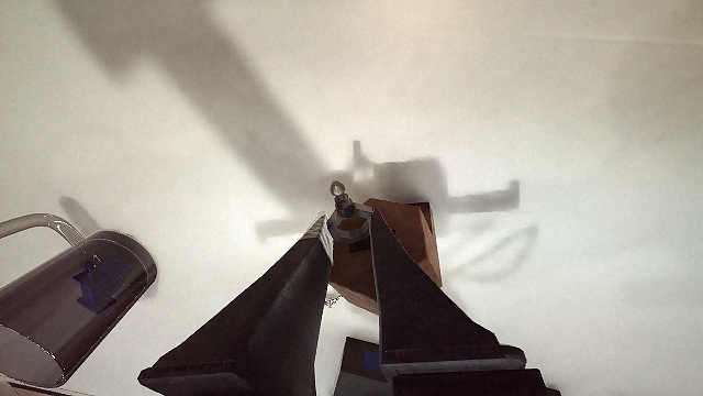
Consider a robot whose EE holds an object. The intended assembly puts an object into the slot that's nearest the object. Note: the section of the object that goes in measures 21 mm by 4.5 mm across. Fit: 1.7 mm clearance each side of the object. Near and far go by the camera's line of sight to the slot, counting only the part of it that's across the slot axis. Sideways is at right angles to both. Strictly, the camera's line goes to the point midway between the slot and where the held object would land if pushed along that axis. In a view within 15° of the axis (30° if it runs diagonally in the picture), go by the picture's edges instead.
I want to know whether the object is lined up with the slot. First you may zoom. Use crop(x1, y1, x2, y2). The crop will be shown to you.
crop(290, 130, 430, 270)
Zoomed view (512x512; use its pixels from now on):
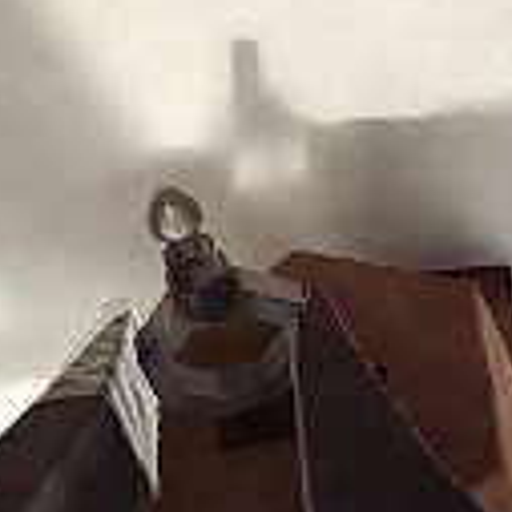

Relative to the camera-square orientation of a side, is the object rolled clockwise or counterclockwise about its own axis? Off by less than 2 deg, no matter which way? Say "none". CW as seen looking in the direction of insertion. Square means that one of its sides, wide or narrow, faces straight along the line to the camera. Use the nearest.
Clockwise

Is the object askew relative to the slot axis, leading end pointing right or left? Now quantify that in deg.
Left, 9 deg

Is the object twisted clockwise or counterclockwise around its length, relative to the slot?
Counterclockwise

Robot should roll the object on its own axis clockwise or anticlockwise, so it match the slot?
clockwise

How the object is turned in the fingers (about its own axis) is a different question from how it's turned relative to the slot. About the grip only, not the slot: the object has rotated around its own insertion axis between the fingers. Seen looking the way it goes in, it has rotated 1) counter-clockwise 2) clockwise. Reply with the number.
1

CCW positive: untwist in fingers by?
-13°

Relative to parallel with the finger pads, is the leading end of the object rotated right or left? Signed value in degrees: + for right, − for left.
0

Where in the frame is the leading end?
(248, 394)

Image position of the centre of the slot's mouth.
(300, 409)

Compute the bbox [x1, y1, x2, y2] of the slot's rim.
[215, 364, 391, 454]

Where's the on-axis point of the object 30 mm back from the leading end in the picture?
(182, 236)

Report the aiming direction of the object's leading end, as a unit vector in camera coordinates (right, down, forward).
[0.26, 0.67, 0.70]

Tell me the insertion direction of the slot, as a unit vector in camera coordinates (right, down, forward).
[0.41, 0.62, 0.67]

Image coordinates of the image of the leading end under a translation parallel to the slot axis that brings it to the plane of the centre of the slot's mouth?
(270, 424)

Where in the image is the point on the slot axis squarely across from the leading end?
(279, 380)

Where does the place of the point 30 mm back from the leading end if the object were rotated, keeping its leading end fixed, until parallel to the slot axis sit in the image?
(139, 250)
